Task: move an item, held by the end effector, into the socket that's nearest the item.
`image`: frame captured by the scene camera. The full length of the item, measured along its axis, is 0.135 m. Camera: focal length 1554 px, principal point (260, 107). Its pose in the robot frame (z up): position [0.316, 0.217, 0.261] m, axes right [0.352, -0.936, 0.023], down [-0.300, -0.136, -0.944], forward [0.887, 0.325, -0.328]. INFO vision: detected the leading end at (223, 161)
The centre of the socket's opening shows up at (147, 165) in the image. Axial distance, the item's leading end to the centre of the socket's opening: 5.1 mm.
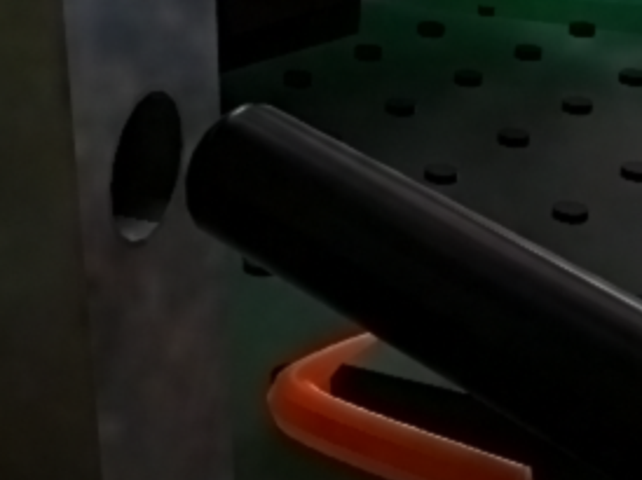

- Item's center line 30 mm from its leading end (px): (557, 348)
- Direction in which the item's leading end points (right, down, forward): [-0.73, -0.38, 0.57]
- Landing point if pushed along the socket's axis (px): (162, 150)
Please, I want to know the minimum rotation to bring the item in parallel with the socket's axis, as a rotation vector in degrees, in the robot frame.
[-9, 0, 20]
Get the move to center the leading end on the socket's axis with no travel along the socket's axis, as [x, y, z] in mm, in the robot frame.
[-2.5, 0.1, -0.3]
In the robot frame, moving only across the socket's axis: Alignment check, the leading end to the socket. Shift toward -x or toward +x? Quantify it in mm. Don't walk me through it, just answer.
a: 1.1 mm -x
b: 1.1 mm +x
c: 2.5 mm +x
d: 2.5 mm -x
d
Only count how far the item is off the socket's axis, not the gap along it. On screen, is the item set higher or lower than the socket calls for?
higher
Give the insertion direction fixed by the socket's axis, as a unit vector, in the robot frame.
[0.04, 1.00, 0.00]
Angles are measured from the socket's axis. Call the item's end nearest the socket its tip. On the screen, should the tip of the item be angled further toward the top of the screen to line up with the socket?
No
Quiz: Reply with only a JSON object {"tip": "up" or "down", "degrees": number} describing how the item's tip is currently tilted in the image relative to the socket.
{"tip": "up", "degrees": 15.8}
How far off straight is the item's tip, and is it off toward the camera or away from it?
14.9°, away from the camera
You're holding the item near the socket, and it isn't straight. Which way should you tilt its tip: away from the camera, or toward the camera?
toward
